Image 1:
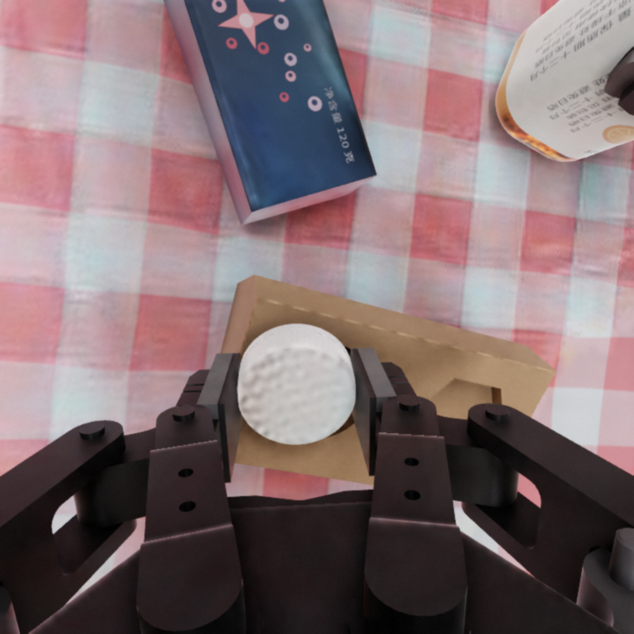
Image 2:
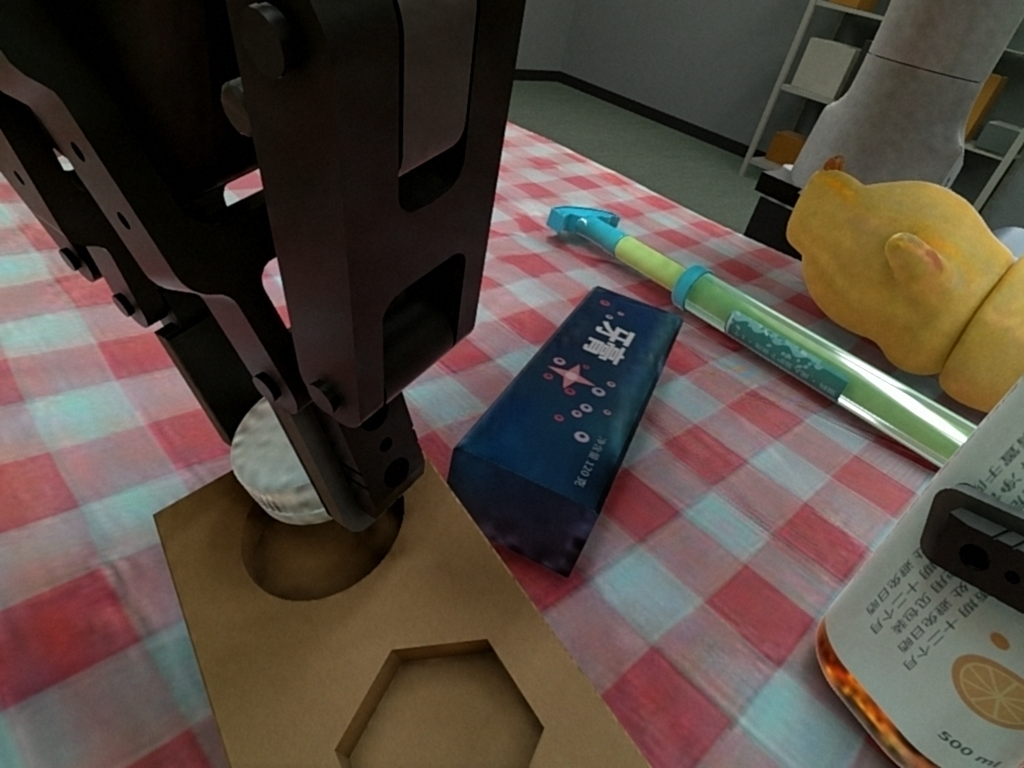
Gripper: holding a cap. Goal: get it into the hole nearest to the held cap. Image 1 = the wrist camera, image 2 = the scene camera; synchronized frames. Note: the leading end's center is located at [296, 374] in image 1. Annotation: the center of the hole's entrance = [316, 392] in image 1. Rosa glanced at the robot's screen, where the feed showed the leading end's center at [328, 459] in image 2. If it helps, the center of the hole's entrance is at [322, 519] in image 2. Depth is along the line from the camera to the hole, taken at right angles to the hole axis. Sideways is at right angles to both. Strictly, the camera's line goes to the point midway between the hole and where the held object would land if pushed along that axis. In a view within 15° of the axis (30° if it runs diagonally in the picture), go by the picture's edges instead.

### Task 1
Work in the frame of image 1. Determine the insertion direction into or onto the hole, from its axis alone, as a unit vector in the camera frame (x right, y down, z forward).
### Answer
[-0.15, -0.40, 0.90]

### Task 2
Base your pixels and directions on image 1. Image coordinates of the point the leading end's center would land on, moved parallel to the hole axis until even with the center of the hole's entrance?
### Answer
[294, 366]

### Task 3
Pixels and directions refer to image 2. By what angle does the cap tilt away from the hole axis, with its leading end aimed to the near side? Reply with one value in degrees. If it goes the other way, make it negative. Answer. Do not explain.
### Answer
5

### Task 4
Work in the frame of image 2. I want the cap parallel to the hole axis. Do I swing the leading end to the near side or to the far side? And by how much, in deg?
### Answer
5 degrees to the far side

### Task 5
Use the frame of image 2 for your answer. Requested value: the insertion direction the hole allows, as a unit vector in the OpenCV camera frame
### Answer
[0.13, 0.64, 0.76]

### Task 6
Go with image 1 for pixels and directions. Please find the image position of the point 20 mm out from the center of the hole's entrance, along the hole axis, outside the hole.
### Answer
[326, 428]

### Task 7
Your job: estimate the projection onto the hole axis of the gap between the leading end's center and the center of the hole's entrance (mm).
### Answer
5

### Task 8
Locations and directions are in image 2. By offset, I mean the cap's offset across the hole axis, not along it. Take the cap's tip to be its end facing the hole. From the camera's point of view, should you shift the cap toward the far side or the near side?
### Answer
The near side

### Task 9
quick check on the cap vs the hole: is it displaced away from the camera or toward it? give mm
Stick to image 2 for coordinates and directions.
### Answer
away from the camera, 10 mm

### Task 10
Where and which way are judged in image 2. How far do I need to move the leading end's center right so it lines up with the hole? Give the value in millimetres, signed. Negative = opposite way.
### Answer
-9

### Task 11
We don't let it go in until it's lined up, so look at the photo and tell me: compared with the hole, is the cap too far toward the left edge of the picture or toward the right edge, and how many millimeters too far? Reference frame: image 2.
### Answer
Toward the right edge, 9 mm

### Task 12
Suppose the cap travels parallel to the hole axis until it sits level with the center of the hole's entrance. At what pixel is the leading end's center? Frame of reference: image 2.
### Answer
[336, 471]

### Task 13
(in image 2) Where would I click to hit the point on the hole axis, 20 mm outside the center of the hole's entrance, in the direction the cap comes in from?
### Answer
[288, 473]

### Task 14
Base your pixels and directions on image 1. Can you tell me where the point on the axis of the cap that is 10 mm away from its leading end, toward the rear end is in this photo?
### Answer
[296, 391]

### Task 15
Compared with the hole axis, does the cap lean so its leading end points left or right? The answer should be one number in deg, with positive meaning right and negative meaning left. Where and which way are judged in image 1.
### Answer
5

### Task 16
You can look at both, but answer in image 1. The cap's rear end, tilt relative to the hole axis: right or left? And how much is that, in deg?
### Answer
5 degrees left
